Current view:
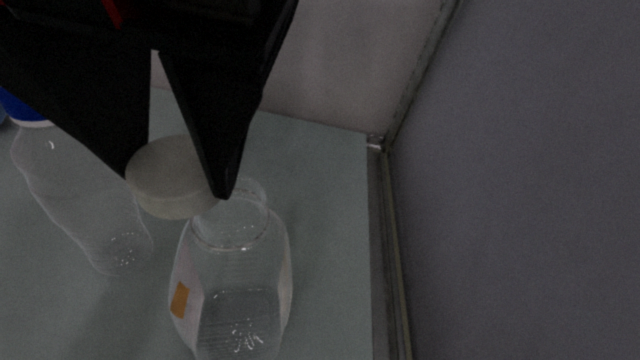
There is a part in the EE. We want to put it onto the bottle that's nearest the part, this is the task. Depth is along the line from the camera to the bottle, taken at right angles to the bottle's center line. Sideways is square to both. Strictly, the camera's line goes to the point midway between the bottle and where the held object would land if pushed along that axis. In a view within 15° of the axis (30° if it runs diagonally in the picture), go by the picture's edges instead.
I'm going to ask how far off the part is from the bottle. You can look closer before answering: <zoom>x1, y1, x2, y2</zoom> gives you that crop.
<zoom>30, 70, 290, 330</zoom>
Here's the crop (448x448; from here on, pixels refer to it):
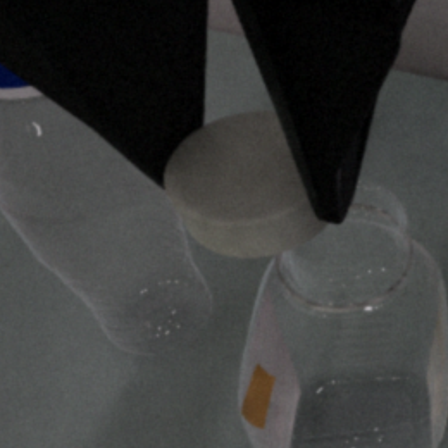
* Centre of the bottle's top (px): [344, 219]
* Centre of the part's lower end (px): [267, 196]
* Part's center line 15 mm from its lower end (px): [253, 162]
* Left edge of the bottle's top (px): [276, 232]
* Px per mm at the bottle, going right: 3.5
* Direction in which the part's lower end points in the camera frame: [-0.15, 0.64, 0.76]
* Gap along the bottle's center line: 2.9 mm
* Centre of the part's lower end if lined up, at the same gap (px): [343, 213]
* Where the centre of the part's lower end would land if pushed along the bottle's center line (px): [268, 203]

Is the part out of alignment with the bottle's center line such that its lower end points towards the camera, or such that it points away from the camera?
Away

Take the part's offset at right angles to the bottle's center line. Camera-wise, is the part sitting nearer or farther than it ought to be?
farther

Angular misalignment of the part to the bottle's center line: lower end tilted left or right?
Right

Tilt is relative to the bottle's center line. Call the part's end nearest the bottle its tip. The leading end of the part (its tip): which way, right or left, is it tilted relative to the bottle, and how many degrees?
Right, 4°

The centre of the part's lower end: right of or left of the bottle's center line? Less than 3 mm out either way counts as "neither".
Left

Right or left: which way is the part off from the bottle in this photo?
It's off to the left.
